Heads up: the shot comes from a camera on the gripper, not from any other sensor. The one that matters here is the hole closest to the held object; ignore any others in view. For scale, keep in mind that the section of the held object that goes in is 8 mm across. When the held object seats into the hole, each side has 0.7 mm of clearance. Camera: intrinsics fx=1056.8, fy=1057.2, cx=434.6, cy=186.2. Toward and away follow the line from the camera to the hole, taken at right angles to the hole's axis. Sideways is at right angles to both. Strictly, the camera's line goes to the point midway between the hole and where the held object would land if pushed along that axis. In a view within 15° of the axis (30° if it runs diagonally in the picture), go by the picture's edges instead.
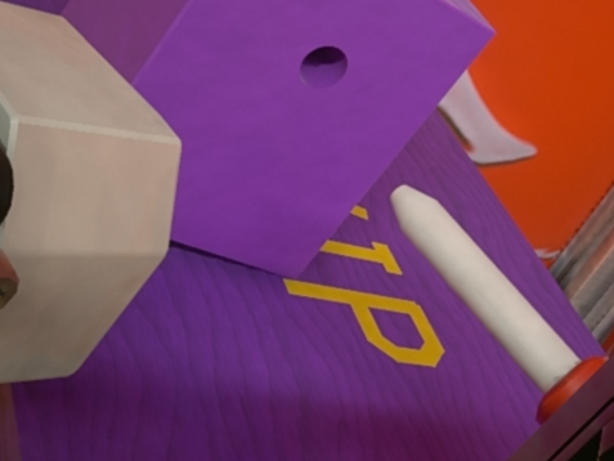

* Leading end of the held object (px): (397, 191)
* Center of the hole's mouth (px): (323, 67)
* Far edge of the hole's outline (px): (333, 84)
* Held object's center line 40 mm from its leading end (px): (552, 366)
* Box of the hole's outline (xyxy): [299, 46, 347, 88]
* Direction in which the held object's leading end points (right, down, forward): [-0.63, -0.70, 0.34]
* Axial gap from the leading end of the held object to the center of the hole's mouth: 30.6 mm
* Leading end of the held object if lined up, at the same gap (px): (381, 165)
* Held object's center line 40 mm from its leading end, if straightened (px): (496, 359)
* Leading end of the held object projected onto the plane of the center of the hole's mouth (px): (340, 93)

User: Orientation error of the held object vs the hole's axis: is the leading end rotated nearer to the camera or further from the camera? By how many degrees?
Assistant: Nearer, 23°

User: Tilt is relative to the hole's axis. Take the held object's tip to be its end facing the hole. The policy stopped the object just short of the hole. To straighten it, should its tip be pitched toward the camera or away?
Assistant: Its tip should be pitched away from the camera.

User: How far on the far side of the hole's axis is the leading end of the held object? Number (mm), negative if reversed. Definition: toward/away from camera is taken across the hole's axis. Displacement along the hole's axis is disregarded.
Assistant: 7.4

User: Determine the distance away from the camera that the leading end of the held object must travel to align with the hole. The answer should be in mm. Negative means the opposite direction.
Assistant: -7.4

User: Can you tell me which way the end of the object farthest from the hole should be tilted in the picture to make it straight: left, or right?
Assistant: Left

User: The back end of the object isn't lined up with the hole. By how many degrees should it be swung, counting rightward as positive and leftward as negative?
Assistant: -10°
